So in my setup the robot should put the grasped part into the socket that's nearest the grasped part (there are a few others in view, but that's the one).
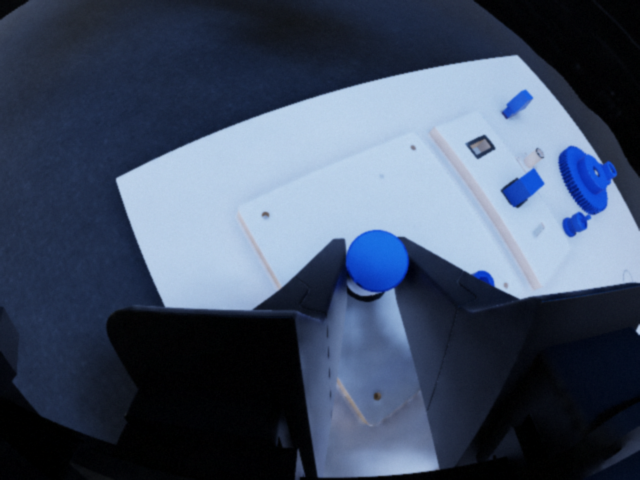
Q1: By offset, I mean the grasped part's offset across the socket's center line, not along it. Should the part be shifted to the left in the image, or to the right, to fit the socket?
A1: It should be shifted to the right.
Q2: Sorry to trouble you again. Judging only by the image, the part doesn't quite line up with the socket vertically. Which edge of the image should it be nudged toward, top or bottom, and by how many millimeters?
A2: Top, 1.4 mm
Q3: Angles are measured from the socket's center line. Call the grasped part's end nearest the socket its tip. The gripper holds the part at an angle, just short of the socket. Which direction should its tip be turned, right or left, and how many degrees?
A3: Left, 15 degrees
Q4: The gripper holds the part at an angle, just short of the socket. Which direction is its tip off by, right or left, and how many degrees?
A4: Right, 15 degrees
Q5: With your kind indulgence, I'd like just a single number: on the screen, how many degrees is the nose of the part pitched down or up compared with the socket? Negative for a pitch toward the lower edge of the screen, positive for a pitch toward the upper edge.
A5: +9°
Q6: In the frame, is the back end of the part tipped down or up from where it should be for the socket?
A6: down
